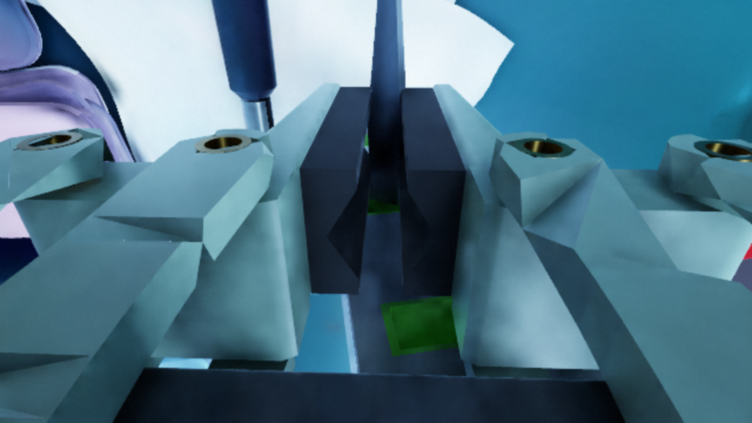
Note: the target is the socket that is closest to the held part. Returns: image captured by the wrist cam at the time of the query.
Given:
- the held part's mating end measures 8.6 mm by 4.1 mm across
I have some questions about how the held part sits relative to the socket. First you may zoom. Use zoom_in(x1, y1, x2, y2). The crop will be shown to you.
zoom_in(330, 40, 520, 230)
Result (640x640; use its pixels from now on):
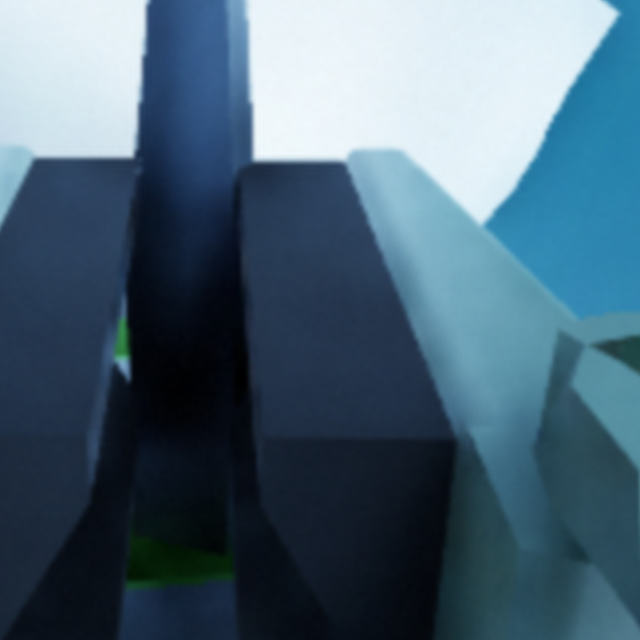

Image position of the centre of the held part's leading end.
(190, 537)

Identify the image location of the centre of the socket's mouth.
(197, 542)

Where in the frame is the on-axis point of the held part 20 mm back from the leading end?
(194, 291)

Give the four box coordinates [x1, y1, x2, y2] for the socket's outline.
[99, 504, 301, 583]

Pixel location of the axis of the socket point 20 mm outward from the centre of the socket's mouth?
(200, 305)

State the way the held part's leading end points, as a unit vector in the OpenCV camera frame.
[0.00, 0.89, 0.46]

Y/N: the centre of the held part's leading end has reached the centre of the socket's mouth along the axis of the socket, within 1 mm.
Yes

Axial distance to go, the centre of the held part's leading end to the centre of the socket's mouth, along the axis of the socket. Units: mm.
0.7 mm

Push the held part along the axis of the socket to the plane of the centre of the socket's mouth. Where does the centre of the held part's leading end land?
(190, 544)

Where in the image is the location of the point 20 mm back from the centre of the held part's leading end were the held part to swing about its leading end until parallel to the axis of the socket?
(192, 298)

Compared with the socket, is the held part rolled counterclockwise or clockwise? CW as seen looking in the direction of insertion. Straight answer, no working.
Clockwise

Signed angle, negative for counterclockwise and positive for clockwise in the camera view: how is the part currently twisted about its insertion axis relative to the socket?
37.4°

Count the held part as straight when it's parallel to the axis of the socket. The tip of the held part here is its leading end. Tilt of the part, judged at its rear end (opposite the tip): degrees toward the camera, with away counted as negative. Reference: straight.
-4.7°

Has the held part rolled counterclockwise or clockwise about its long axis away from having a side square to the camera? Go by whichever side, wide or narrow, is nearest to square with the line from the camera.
Clockwise

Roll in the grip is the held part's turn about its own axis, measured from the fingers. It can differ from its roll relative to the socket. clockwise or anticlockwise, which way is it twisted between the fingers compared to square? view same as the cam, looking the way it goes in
clockwise

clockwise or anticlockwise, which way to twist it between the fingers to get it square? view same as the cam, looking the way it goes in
anticlockwise

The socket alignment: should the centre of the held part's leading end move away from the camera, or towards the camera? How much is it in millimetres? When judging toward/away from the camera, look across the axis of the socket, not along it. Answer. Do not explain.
0.4 mm away
